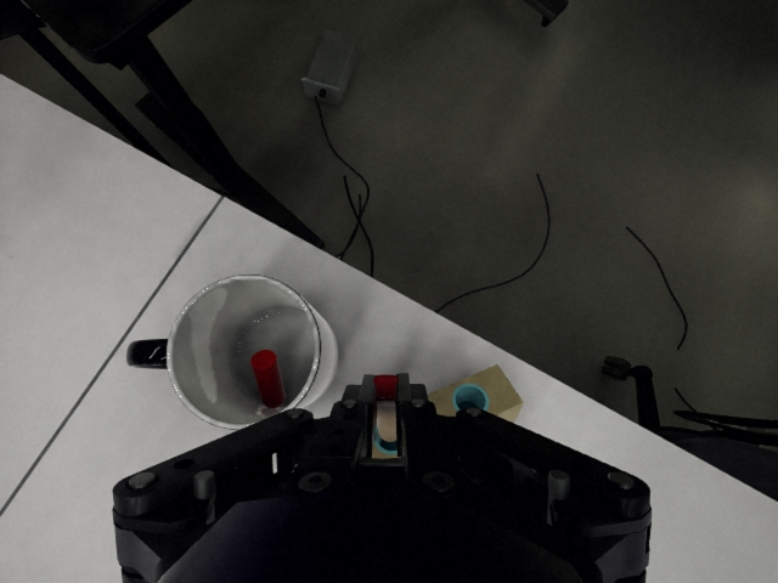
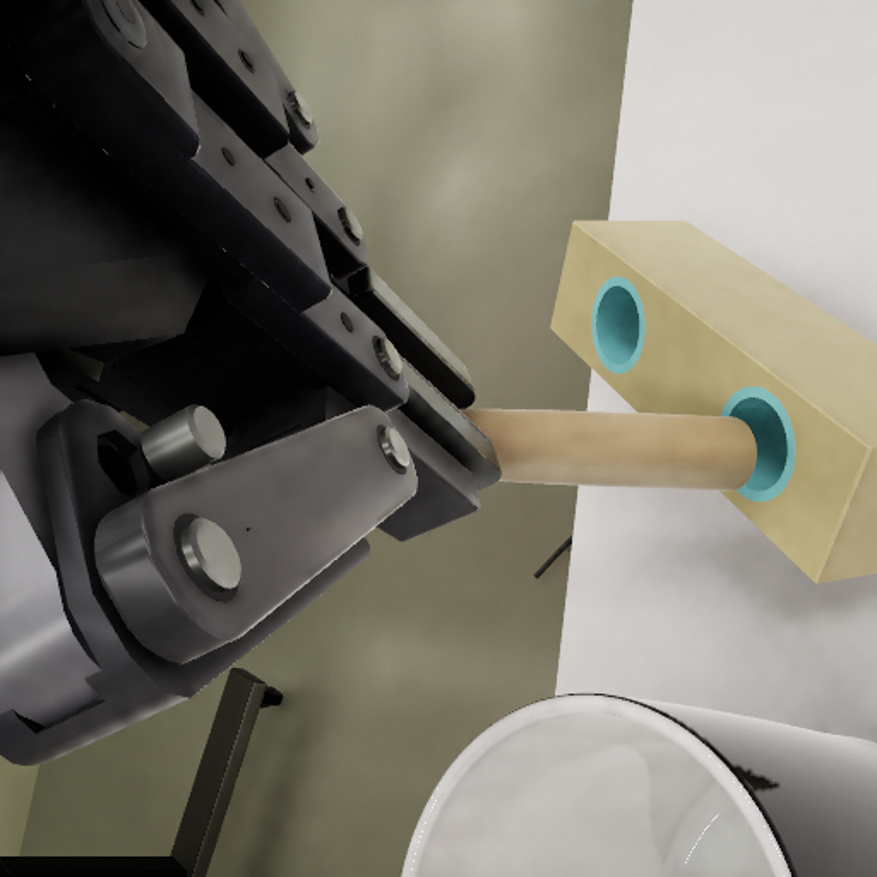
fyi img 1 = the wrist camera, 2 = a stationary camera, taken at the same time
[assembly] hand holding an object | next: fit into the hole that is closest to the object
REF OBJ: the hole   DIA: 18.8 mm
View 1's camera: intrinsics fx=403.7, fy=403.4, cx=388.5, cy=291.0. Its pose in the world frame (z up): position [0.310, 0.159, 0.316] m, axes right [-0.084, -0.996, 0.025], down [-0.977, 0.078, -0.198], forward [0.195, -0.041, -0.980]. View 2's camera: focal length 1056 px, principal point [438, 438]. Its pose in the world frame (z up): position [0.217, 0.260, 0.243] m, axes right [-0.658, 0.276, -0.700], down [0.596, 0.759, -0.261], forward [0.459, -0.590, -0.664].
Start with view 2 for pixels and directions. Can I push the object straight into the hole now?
No. Tilt the object's back end 6° toward the bottom of the picture and 7° further from the camera, pivoting on its leading end. Then slide it straight in.
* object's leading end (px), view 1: [390, 428]
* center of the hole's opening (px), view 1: [391, 435]
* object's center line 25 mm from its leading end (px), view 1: [389, 419]
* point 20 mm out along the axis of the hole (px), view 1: [390, 422]
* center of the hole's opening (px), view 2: [754, 444]
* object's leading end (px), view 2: [728, 454]
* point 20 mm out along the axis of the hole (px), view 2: [671, 453]
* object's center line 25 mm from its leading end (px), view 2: [630, 450]
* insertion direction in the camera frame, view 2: [0.92, -0.08, 0.39]
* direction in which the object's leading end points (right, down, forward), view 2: [0.87, 0.04, 0.49]
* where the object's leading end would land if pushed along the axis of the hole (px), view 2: [751, 451]
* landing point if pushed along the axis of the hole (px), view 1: [390, 432]
